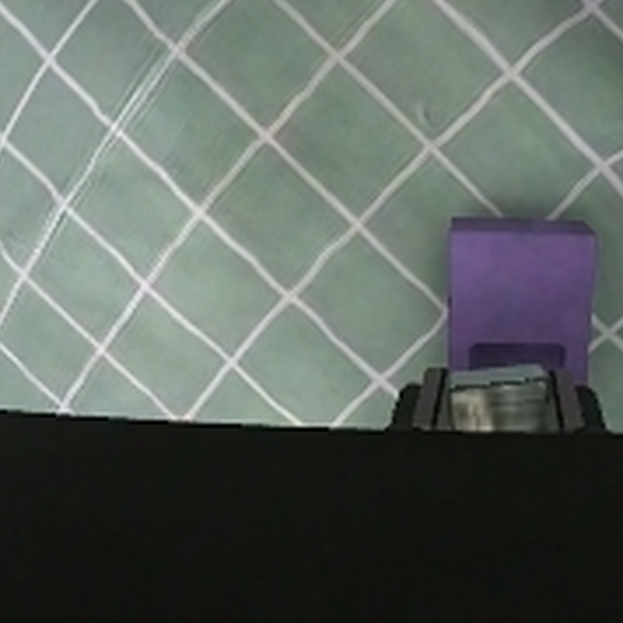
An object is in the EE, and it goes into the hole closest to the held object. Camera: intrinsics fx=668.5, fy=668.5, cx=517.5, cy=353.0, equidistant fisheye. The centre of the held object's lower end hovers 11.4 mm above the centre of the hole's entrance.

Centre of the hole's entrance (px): (516, 376)
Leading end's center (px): (498, 399)
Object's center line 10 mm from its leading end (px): (499, 409)
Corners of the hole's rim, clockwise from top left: (469, 342), (566, 344), (561, 408), (468, 407)
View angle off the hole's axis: 23 degrees
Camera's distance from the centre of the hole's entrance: 22.8 cm
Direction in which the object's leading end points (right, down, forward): [-0.07, -0.24, 0.97]
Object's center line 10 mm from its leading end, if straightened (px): (499, 412)
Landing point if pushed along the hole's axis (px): (497, 385)
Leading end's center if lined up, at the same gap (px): (518, 389)
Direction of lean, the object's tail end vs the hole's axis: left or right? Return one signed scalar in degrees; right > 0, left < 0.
1
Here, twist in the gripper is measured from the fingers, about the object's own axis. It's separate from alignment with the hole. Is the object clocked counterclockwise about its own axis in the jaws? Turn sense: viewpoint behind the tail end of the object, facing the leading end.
Yes
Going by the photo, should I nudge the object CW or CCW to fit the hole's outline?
Nudge it 7° CW.
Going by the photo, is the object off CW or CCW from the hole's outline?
It's off 7° CCW.
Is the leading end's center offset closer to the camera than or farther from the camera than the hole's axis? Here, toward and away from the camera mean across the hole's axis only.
Farther
